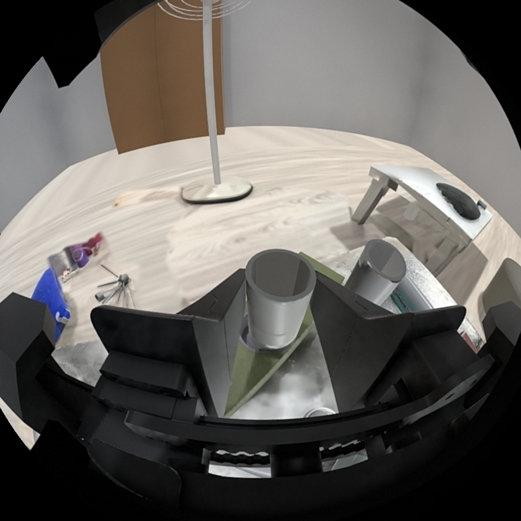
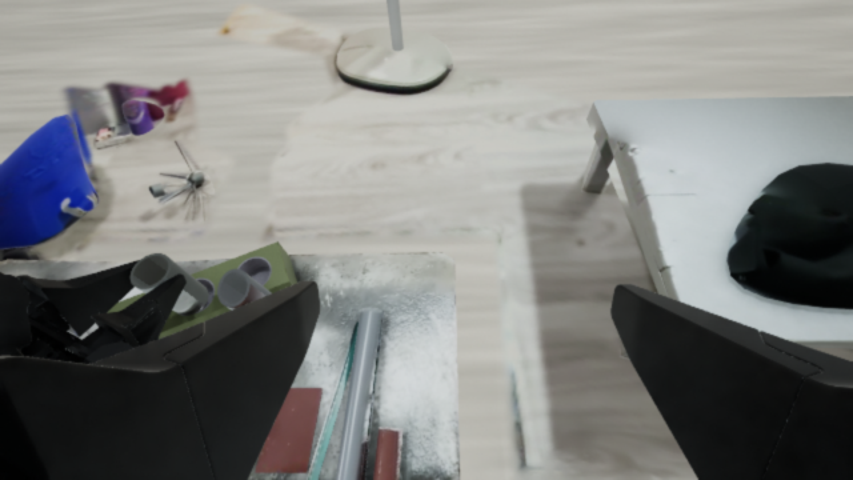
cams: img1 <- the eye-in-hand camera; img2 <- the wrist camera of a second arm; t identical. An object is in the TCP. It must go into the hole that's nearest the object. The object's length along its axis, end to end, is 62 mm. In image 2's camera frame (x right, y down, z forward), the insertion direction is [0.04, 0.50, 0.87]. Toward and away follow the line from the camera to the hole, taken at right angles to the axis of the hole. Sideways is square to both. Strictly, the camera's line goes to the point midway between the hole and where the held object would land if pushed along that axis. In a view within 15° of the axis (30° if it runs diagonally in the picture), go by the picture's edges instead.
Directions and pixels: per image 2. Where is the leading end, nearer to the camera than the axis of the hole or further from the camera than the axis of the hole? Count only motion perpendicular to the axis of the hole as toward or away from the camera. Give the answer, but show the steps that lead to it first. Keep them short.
Image 2: leading end at x=191, y=299, hole at x=196, y=295
Image 1: leading end at x=272, y=331, hole at x=262, y=329
Let g be the gap along the axis, d the offset away from image 2's camera, and s the offset downward in image 2
s ≈ 5.3 mm
In image 2 it looks 0.8 mm out along the axis: 0.64 g + 0.77 d - 0.01 s = 0.8
In image 1 it looks 7.2 mm across the axis (right is positive): -1.0 d - 0.05 s = 7.2
Solving: g = 10.3 mm, d = -7.5 mm
=> Nearer
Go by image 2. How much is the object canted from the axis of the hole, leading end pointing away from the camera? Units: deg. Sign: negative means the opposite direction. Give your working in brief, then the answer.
If it were straight, the object would be seen about 40° from end-on
It's seen about 39° from end-on
Its tail end leans 40 - 39 = 1° nearer to the camera, so its leading end points further from the camera
=> 1
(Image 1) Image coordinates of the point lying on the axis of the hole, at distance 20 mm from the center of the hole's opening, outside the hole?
x=262, y=317
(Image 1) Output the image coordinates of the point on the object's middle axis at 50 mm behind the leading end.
x=278, y=288
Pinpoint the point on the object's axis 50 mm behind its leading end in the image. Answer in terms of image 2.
x=159, y=277
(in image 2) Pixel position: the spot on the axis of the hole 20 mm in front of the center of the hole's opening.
x=184, y=288
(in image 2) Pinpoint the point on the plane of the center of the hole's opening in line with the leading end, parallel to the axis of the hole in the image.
x=197, y=303
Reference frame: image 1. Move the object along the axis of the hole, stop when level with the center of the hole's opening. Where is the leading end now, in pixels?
x=271, y=336
